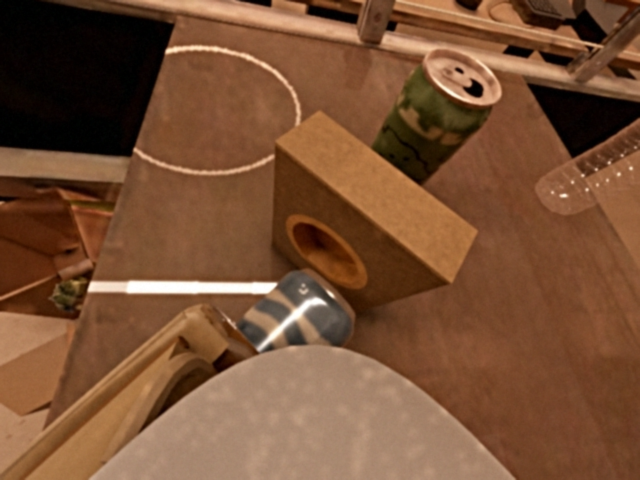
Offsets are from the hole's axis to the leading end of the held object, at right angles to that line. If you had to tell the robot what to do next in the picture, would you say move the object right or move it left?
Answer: I'd say move it left.
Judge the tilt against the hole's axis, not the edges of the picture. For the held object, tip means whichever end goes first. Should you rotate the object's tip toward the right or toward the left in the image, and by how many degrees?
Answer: Toward the left, 4°
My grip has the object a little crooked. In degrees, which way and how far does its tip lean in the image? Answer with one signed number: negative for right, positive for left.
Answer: -4°
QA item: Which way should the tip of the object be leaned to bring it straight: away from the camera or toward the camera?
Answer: The tip should be leaned 9° away from the camera.
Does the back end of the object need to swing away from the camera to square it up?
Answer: No
